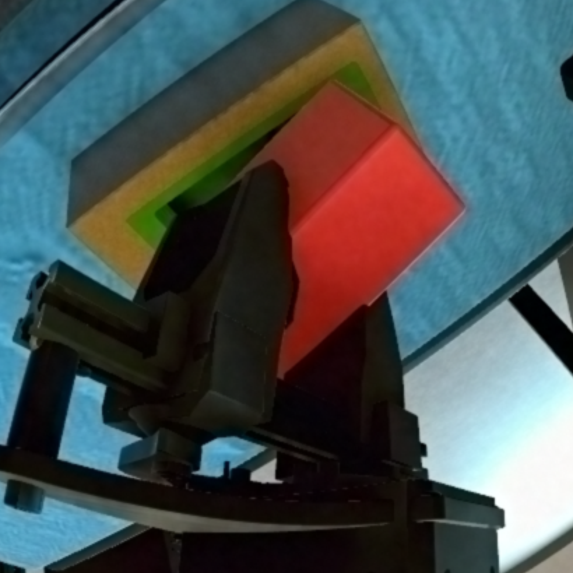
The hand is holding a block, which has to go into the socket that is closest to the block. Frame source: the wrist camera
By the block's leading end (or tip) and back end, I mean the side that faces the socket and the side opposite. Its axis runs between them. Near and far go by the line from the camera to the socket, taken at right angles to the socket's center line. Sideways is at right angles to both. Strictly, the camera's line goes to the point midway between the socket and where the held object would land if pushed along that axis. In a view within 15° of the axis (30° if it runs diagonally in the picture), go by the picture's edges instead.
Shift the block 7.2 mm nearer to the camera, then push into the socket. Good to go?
No. That move goes the wrong way. Tilt the block's back end 2° to the left, pivoting on its leading end. Turn it 12° clockwise, as seen from its back end. Shift the block 7.2 mm further from the camera. Then guide it straight in.
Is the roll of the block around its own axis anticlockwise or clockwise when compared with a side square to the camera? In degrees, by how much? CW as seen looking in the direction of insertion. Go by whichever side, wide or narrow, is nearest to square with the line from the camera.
14° anticlockwise
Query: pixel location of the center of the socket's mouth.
(272, 187)
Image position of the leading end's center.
(281, 205)
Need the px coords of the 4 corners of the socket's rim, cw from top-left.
(152, 213), (339, 84), (382, 163), (214, 277)
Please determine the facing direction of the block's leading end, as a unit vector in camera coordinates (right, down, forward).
[-0.32, -0.50, 0.81]
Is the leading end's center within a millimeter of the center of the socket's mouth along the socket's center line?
no
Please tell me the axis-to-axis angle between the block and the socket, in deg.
3
